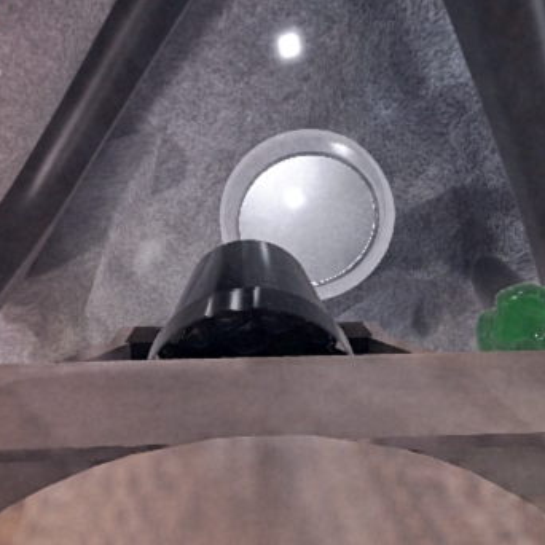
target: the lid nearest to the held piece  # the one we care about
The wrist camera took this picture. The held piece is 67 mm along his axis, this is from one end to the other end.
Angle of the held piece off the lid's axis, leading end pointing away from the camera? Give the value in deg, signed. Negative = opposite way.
1
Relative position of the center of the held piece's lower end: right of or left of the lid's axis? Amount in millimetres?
26.9 mm left
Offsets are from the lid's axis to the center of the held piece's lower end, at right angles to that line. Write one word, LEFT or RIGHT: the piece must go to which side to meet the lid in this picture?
RIGHT
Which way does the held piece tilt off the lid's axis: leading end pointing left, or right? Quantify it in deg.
1° left
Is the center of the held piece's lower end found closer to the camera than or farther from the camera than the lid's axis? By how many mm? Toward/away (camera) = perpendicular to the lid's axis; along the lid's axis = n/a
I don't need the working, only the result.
24.9 mm farther
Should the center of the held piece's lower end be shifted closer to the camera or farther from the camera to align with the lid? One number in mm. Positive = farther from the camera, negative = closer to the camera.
-24.9
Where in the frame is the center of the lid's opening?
(307, 227)
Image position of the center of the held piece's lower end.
(248, 295)
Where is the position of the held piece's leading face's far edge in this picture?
(256, 344)
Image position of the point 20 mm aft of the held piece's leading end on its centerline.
(249, 320)
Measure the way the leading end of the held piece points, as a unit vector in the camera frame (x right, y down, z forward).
[-0.05, -0.49, 0.87]
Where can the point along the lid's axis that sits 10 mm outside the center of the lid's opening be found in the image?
(310, 237)
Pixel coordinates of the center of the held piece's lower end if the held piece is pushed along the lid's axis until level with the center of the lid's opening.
(248, 290)
